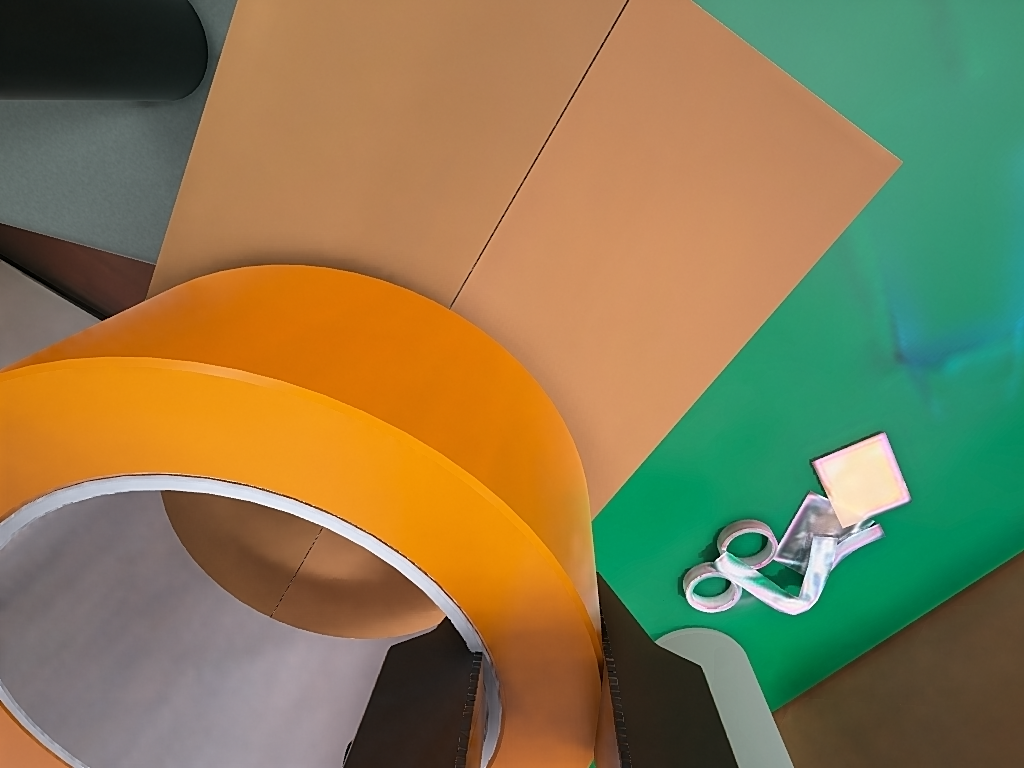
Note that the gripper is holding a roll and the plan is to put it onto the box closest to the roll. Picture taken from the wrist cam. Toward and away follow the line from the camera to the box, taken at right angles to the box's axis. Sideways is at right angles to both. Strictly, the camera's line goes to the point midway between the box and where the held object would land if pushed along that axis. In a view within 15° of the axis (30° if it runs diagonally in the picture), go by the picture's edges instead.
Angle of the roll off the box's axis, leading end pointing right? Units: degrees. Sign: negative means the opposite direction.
1

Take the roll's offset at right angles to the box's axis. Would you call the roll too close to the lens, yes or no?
No

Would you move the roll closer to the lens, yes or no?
Yes

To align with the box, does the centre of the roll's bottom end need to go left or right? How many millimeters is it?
Right, 0.3 mm

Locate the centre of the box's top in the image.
(377, 433)

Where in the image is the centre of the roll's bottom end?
(333, 515)

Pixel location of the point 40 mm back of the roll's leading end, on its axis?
(244, 682)

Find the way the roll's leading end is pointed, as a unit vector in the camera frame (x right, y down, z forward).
[0.06, -0.44, 0.90]

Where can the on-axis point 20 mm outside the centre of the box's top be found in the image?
(353, 480)

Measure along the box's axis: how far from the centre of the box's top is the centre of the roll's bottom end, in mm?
24.4 mm

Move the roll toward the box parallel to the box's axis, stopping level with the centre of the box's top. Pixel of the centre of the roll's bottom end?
(365, 453)
